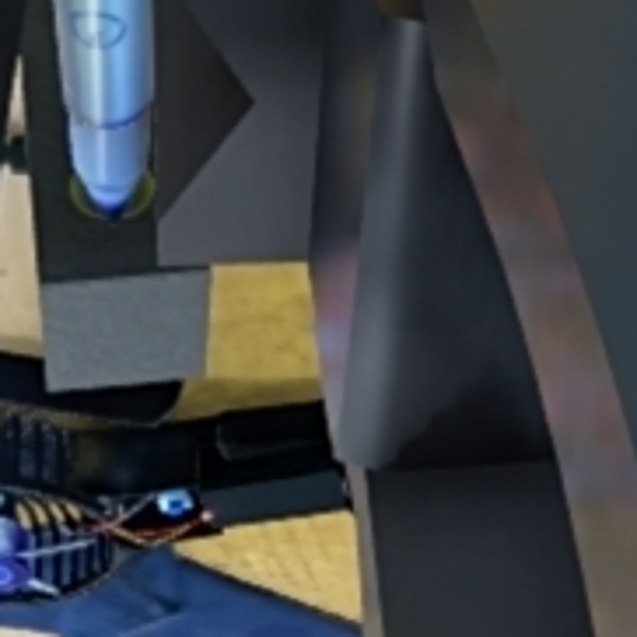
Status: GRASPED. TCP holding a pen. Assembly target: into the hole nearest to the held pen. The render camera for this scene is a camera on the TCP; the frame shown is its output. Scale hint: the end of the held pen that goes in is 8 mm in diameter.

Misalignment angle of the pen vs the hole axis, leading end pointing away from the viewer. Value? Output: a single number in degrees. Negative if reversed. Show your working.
Leading end at (113, 224)
30 mm back along its center line: (108, 83)
If it were straight, that would be at (110, 57)
The difference has a component of 24.4 px toward the viewer
At about 6.25 px/mm, that's 24.4 / 6.25 = 3.9 mm
Its tail end leans asin(3.9 / 30) = 7° that way, so its leading end points away from the viewer
=> +7
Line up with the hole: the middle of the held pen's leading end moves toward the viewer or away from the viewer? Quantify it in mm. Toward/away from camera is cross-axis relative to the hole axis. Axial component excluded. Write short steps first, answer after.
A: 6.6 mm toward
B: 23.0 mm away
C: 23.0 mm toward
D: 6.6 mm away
Leading end at (113, 224), hole at (112, 186)
Gap along the axis ≈ 0.1 mm
Pushed straight in, it lands at (113, 225)
Its miss has a component of 38.4 px toward the viewer
Scale that way ≈ 5.85 px/mm
Offset = 38.4 / 5.85 = 6.6 mm
=> D
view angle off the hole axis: 40°
